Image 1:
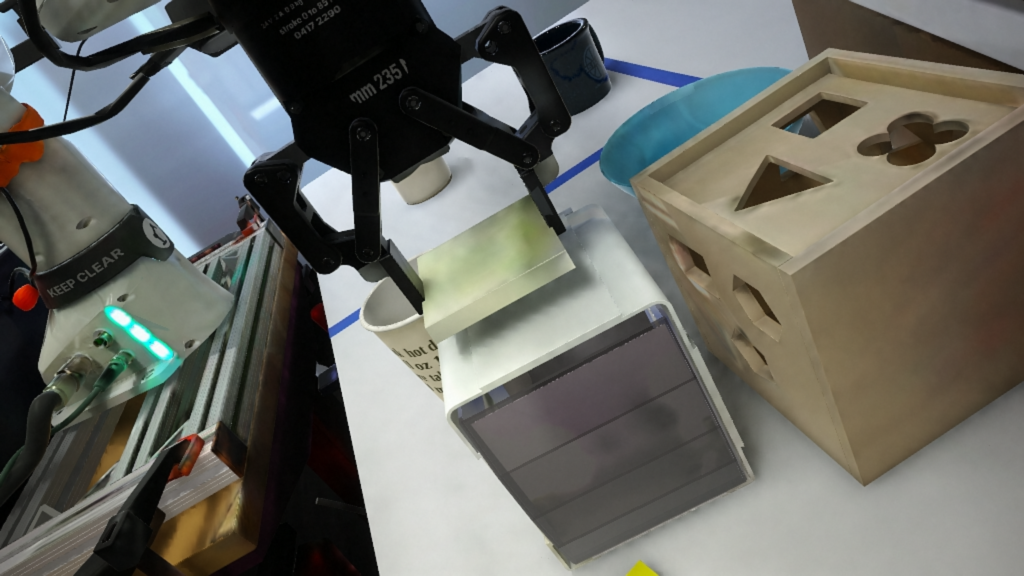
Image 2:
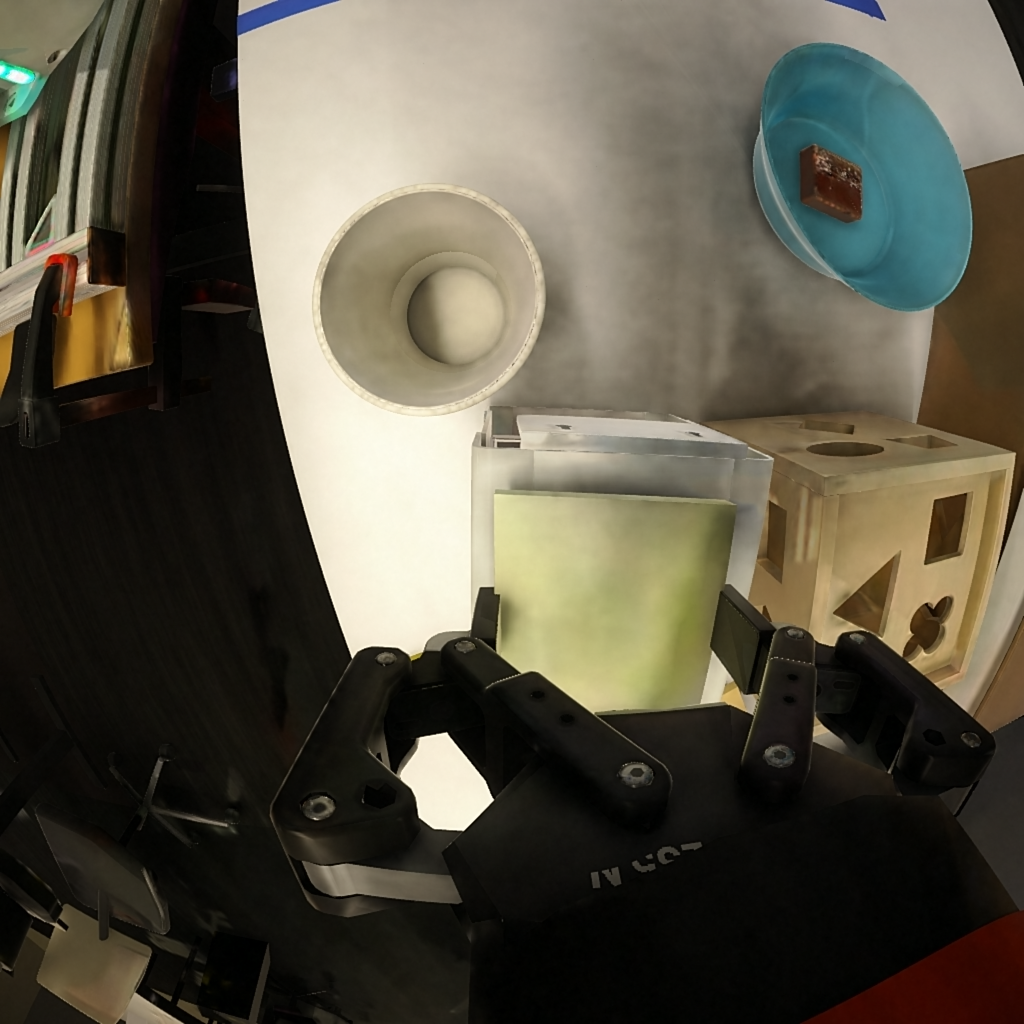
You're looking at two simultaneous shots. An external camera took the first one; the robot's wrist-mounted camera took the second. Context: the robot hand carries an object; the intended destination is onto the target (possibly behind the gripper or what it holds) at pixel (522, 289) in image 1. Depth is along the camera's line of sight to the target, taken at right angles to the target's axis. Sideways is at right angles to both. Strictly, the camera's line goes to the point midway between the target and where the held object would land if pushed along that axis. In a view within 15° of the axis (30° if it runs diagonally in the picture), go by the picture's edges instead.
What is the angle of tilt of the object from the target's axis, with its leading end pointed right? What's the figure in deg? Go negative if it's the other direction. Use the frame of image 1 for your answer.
1
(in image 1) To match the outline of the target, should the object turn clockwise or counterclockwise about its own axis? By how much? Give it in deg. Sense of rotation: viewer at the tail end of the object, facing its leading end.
Clockwise, 1 degree
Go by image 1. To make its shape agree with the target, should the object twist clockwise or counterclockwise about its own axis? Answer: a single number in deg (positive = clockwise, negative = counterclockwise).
1
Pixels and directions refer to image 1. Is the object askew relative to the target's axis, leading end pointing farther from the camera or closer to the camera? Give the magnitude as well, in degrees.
Closer, 1 degree
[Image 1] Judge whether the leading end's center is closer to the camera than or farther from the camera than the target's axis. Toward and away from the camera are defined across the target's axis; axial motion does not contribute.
Farther
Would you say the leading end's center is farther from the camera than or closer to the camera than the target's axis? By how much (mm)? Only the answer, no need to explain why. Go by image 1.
Farther, 5.5 mm
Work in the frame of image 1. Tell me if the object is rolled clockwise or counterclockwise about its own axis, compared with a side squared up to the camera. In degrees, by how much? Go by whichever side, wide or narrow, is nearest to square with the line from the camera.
Clockwise, 7 degrees
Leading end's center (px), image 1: (492, 270)
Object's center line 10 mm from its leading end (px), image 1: (483, 255)
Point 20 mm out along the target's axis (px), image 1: (504, 260)
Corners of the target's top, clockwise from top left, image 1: (448, 271), (561, 208), (623, 313), (470, 394)
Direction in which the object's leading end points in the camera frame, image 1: [0.48, 0.74, 0.48]
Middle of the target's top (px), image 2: (619, 597)
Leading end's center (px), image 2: (606, 606)
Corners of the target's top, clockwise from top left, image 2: (521, 432), (738, 443), (685, 713), (511, 720)
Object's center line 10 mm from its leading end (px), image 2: (612, 621)
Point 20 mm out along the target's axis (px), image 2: (631, 624)
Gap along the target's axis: 15.7 mm
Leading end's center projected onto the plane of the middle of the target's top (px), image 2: (598, 586)
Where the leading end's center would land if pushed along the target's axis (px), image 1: (506, 292)
